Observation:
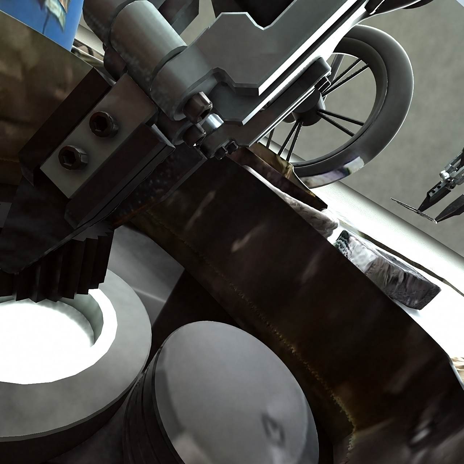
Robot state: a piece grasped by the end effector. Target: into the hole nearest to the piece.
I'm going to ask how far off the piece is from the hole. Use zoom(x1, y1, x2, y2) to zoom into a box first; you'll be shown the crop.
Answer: zoom(0, 210, 210, 420)
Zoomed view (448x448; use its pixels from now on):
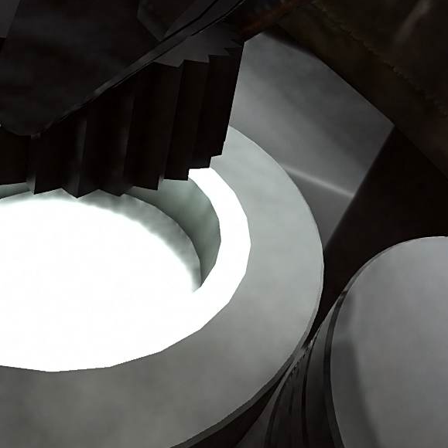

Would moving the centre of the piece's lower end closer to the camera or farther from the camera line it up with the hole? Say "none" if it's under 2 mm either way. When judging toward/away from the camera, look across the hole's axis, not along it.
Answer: Closer

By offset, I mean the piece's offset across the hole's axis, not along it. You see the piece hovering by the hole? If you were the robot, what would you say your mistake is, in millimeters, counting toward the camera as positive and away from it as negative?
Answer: -3.7 mm

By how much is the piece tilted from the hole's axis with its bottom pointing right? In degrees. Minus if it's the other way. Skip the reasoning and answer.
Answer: 9

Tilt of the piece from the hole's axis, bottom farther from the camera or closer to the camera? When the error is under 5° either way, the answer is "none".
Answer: Closer
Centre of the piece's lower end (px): (98, 132)
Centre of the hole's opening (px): (93, 225)
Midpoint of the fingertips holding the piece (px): (106, 85)
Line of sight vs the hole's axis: 43°
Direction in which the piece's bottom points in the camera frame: [-0.28, 0.92, 0.25]
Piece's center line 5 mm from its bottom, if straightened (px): (106, 110)
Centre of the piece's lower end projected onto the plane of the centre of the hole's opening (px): (72, 206)
